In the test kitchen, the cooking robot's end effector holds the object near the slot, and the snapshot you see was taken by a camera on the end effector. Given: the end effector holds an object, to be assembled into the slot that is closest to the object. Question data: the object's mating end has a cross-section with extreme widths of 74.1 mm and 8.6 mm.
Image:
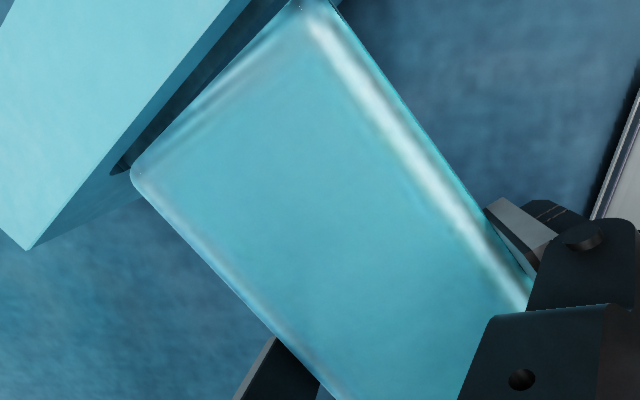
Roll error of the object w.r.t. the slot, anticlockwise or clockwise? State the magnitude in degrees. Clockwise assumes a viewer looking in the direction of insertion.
clockwise, 1°

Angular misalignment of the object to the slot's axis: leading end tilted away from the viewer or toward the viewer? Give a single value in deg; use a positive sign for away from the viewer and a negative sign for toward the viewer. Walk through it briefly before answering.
If it were straight, the object would be seen about 72° from end-on
It's seen about 74° from end-on
Its back end leans 74 - 72 = 2° away from the viewer, so its leading end points toward the viewer
Answer: -2

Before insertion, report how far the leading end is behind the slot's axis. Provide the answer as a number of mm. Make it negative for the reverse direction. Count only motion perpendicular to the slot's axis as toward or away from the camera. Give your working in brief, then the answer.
Leading end at (205, 88), slot at (195, 80)
Gap along the axis ≈ 2.0 mm
Pushed straight in, it lands at (199, 82)
Its miss has a component of 3.7 px away from the viewer
Scale that way ≈ 1.45 px/mm
Offset = 3.7 / 1.45 = 2.6 mm
Answer: 2.6
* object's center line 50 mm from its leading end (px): (328, 226)
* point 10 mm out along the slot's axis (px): (223, 111)
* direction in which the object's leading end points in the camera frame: [-0.65, -0.74, -0.18]
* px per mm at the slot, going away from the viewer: 1.5
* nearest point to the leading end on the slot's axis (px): (201, 86)
